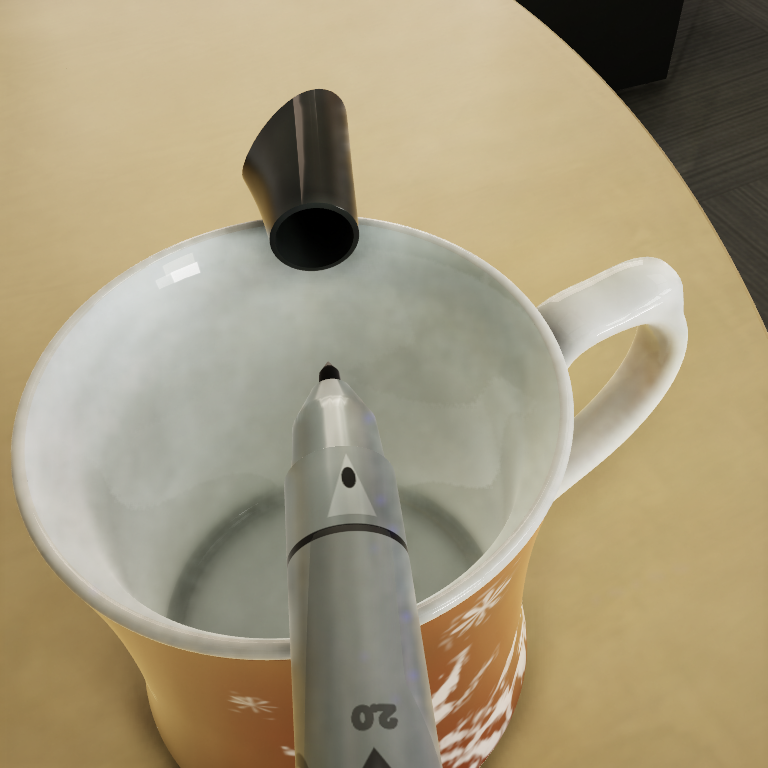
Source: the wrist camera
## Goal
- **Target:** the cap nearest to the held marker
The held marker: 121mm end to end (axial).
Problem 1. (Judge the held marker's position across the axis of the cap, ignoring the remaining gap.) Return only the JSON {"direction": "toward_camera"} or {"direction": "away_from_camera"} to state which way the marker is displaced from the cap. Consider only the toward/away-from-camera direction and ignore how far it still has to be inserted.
{"direction": "toward_camera"}
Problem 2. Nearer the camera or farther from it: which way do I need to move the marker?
Farther from it.
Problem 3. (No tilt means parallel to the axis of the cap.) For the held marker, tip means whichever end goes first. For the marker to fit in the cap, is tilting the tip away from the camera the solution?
No
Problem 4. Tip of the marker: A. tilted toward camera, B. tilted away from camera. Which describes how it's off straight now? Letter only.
B
